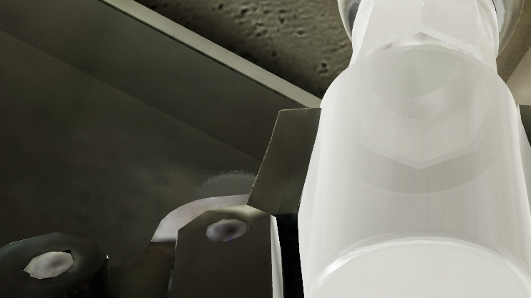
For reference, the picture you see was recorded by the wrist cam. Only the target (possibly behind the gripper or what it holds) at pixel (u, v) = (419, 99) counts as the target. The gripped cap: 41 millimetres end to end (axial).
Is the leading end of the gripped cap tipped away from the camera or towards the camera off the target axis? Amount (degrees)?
13° towards

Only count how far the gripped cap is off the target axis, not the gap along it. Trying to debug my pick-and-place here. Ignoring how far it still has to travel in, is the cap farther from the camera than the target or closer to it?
Farther

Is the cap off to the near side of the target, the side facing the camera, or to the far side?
far

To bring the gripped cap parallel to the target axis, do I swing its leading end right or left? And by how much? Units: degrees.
4° right

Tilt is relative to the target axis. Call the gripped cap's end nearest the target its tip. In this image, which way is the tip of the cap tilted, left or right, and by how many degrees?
Left, 4 degrees
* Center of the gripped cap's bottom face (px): x=418, y=126
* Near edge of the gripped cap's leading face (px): x=427, y=44
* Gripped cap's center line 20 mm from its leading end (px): x=420, y=208
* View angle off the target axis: 26°
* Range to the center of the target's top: 15.4 cm
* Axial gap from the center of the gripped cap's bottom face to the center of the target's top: 0.0078 m
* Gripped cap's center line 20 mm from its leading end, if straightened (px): x=412, y=185
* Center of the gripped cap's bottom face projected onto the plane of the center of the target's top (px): x=419, y=107
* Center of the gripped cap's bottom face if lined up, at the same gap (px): x=417, y=118
